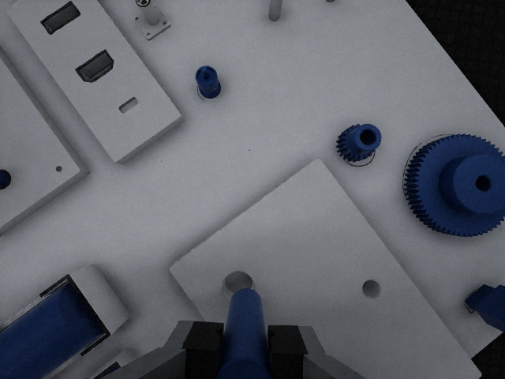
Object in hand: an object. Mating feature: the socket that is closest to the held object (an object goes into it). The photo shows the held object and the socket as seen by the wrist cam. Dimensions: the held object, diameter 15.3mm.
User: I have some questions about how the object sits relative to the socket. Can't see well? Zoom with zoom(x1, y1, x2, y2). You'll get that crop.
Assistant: zoom(160, 189, 350, 379)
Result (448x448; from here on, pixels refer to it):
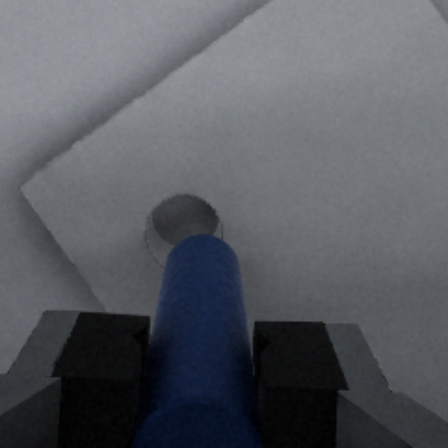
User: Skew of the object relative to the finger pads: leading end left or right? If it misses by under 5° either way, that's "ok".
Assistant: ok
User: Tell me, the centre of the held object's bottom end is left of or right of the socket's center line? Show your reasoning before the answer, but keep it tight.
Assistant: Leading end at [202, 272], socket at [183, 233]
Gap along the axis ≈ 16.3 mm
Pushed straight in, it lands at [202, 241]
Its miss has a component of 19.2 px right
Scale that way ≈ 4.35 px/mm
Offset = 19.2 / 4.35 = 4.4 mm
So: right
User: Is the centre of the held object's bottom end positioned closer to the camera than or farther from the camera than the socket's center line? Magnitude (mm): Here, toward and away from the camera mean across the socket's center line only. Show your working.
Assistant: Leading end at [202, 272], socket at [183, 233]
Gap along the axis ≈ 16.3 mm
Pushed straight in, it lands at [202, 241]
Its miss has a component of 6.2 px farther from the camera
Scale that way ≈ 4.44 px/mm
Offset = 6.2 / 4.44 = 1.4 mm
So: farther, 1.4 mm
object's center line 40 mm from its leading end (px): [197, 413]
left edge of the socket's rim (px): [145, 231]
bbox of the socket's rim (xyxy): [145, 194, 221, 272]
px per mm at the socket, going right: 4.3
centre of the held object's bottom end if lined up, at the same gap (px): [180, 264]
